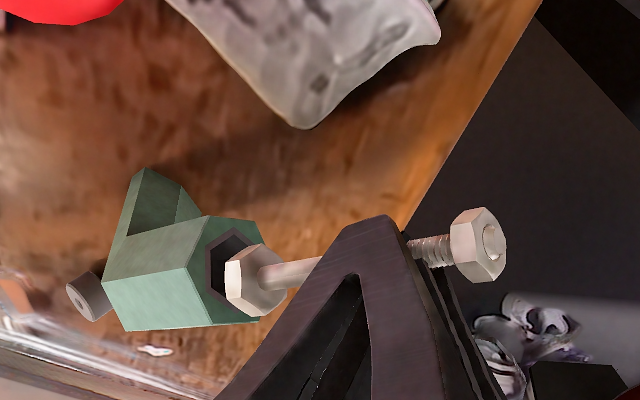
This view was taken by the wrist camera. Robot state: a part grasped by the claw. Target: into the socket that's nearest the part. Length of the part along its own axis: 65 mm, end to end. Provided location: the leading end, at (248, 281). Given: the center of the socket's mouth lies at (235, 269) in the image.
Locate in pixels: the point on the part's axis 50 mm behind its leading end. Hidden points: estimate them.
(423, 253)
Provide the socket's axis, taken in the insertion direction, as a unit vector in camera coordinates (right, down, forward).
[-0.75, 0.18, 0.63]
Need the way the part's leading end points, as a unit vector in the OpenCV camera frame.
[-0.74, 0.19, 0.65]
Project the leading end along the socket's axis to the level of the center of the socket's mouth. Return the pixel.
(224, 284)
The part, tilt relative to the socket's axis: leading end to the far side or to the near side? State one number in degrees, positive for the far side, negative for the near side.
1
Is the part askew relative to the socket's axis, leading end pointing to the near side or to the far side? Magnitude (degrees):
Far side, 1°
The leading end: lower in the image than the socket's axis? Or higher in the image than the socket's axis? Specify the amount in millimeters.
Lower, 3.4 mm
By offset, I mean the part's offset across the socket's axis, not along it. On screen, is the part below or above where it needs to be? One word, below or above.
below
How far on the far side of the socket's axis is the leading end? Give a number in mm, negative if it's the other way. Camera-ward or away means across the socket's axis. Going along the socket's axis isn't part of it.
-4.3
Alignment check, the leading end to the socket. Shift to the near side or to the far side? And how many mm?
Far side, 4.3 mm
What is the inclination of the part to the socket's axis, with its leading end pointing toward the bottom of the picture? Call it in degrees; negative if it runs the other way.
1
